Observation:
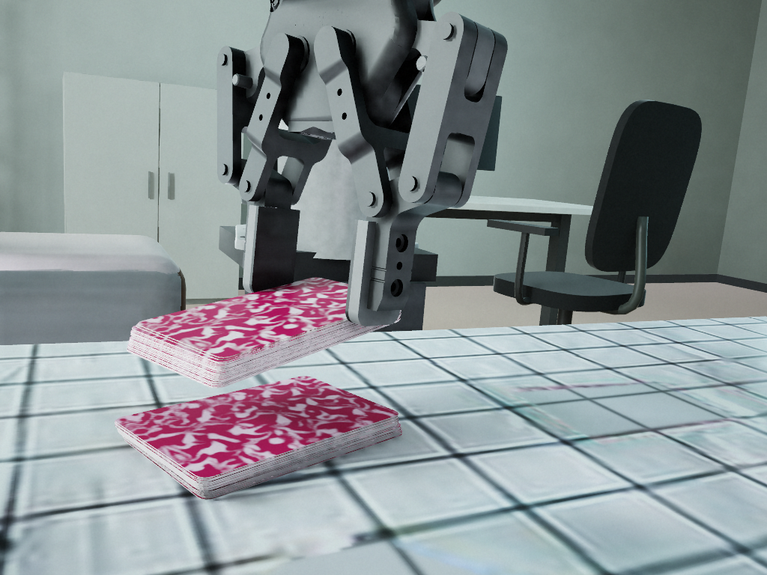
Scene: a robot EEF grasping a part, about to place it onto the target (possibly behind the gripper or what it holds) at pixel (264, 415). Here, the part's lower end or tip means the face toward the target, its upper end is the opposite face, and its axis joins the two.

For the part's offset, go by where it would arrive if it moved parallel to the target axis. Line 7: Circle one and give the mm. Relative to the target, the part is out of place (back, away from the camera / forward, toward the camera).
Back, away from the camera, 12.5 mm
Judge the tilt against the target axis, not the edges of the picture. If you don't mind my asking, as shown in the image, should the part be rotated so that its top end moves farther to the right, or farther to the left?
Its top end should move 6° farther to the right.
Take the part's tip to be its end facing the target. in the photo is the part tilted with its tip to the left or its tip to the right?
right
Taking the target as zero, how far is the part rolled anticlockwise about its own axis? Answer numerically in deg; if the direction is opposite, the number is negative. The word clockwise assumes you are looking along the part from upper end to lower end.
1
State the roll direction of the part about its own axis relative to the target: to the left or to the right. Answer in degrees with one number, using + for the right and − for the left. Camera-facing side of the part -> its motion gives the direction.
1
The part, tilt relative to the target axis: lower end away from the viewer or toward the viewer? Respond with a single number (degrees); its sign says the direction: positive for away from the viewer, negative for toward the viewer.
4
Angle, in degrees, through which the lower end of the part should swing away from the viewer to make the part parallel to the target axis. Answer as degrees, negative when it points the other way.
-4
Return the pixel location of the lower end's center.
(270, 333)
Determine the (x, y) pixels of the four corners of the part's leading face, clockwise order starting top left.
(122, 349), (306, 296), (404, 319), (216, 390)
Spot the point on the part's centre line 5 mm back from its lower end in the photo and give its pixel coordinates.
(269, 321)
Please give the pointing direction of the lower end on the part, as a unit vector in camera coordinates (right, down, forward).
[0.03, 0.97, 0.26]
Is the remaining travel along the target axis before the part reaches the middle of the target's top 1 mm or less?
No
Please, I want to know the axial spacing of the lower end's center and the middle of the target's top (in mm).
27.9
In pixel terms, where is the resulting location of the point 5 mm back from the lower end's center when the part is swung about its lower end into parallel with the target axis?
(271, 320)
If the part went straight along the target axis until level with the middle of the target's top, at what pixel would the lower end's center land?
(267, 403)
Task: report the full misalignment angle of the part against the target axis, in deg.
7
